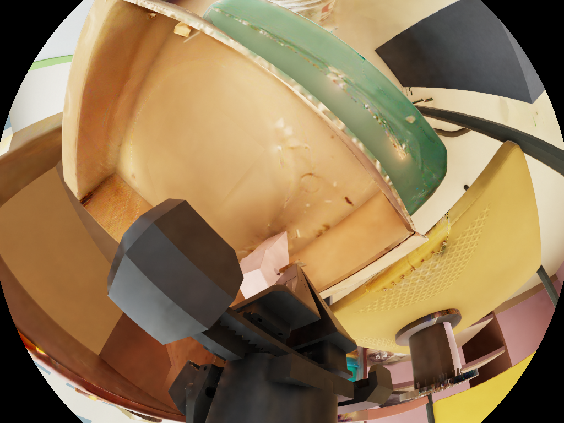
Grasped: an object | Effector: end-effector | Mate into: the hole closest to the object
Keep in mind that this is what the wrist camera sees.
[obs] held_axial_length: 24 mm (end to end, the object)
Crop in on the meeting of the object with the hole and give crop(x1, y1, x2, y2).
crop(240, 210, 340, 310)
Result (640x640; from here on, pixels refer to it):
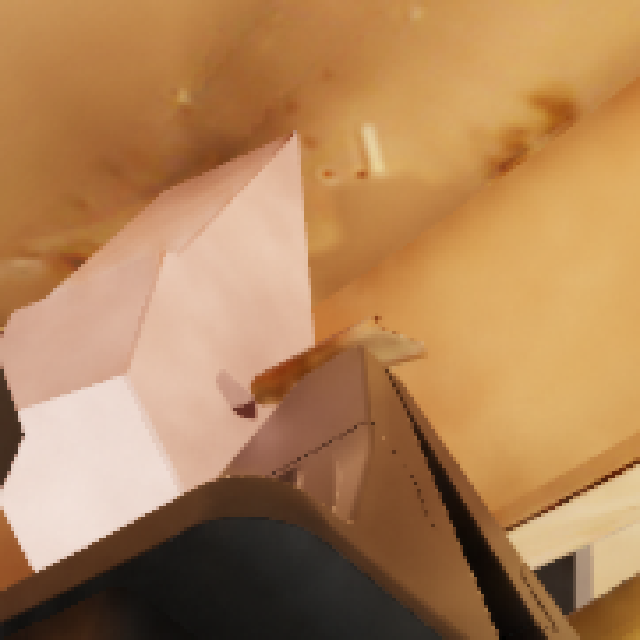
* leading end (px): (253, 392)
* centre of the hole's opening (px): (236, 397)
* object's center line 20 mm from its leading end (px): (392, 344)
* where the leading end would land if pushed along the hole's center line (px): (247, 394)
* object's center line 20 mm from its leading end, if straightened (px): (380, 348)
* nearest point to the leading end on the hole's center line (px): (243, 395)
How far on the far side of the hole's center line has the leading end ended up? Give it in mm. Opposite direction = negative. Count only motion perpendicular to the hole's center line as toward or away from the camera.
3
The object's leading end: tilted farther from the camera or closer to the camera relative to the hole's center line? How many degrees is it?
closer, 12 deg
